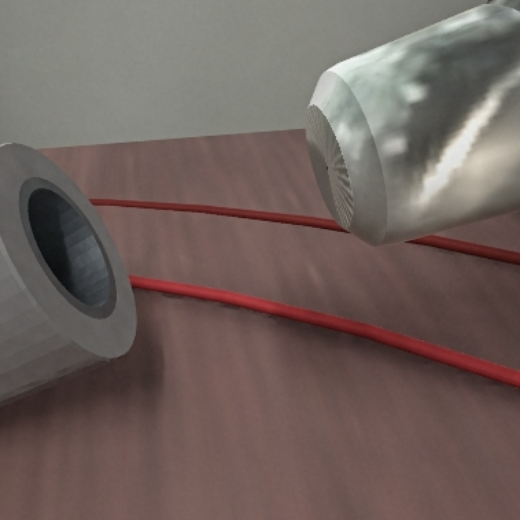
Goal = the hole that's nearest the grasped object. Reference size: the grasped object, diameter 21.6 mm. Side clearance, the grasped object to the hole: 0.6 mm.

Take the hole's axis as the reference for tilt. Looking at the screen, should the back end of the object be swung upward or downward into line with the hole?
upward
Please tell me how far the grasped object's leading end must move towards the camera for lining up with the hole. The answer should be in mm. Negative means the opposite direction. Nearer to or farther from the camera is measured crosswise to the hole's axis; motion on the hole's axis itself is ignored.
-7
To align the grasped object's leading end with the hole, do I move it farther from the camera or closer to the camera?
farther
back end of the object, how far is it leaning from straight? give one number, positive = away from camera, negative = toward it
+9°
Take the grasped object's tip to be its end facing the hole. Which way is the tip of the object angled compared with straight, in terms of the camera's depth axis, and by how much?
Toward the camera, 9°
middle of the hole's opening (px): (71, 246)
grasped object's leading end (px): (327, 167)
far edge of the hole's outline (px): (93, 236)
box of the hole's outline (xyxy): [27, 188, 109, 306]
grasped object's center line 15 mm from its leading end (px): (487, 113)
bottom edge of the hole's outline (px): (103, 304)
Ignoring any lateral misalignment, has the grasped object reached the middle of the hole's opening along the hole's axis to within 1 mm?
no
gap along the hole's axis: 36 mm
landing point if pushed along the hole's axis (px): (79, 295)
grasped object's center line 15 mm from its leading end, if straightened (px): (488, 85)
